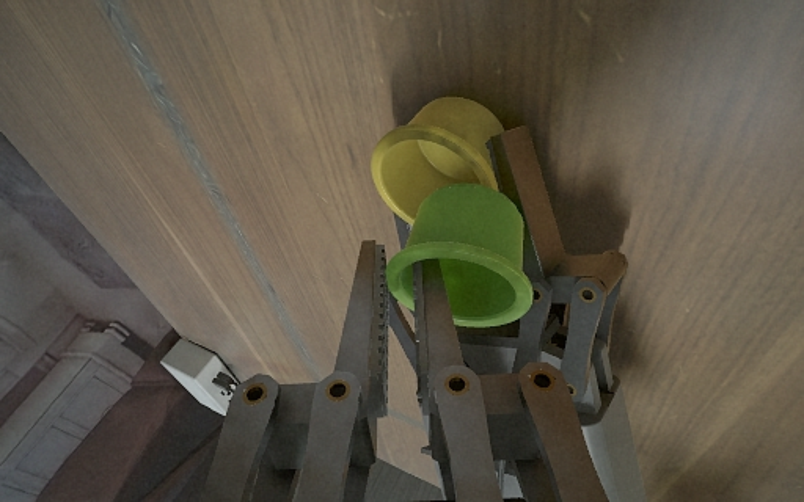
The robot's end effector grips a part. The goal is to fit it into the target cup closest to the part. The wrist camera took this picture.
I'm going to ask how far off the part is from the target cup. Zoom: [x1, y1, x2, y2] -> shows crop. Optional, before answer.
[290, 40, 650, 400]
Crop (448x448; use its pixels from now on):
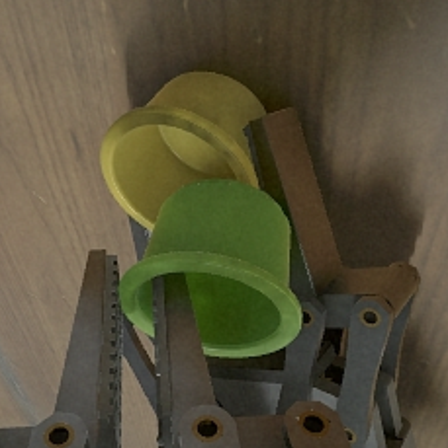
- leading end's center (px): [224, 219]
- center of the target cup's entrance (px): [173, 185]
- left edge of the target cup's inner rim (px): [113, 149]
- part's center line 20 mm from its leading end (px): [214, 272]
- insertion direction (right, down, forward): [0.44, -0.70, 0.56]
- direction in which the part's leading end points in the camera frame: [0.23, -0.81, 0.54]
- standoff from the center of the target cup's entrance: 6.9 mm
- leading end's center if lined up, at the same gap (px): [164, 199]
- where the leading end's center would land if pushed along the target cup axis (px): [232, 204]

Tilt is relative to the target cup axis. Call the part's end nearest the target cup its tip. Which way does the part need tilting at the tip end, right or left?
Right

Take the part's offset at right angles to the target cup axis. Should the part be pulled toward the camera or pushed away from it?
pushed

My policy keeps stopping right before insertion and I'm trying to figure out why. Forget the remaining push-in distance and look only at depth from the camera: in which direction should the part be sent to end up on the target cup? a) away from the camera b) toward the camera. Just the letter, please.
a
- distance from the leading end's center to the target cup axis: 20.0 mm
